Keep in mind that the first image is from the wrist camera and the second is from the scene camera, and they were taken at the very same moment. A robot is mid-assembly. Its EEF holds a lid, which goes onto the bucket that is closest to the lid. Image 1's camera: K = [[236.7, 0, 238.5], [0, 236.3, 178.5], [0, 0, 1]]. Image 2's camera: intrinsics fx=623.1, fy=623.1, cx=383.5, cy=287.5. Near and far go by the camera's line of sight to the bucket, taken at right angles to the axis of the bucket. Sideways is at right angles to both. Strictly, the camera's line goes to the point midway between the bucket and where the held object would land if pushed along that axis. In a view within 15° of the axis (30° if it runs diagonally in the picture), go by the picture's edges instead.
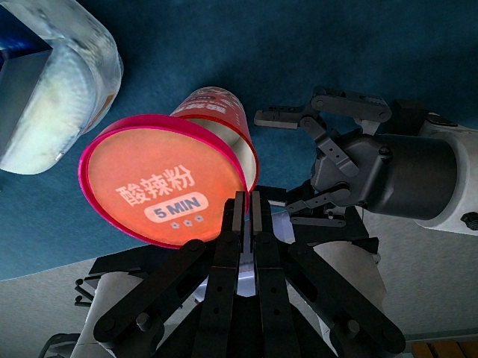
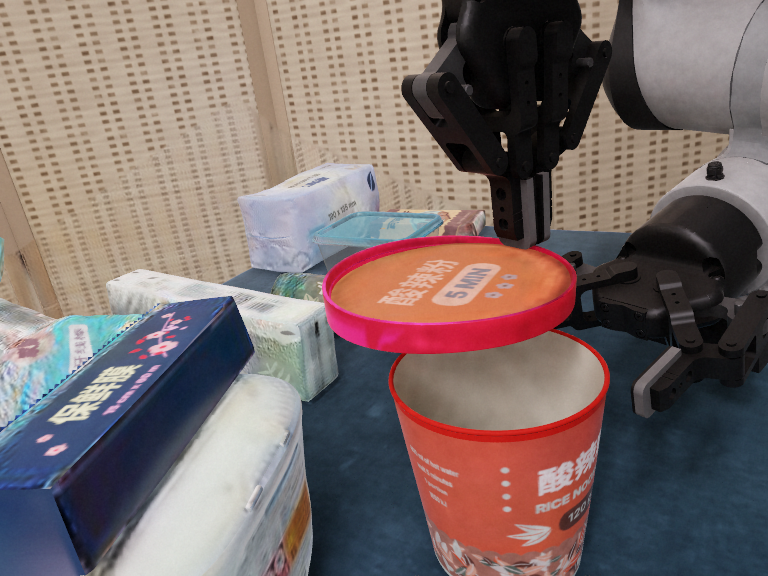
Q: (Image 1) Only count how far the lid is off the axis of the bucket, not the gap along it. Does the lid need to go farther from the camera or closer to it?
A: Farther from the camera, by 7.9 mm.

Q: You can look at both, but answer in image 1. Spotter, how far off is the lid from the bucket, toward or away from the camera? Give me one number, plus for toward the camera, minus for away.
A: +7.9 mm

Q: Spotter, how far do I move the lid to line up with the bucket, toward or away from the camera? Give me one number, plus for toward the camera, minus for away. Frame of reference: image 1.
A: -7.9 mm

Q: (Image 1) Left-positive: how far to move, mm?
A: -19.4 mm

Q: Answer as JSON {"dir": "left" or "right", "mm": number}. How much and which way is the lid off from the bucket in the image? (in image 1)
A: {"dir": "left", "mm": 19.4}
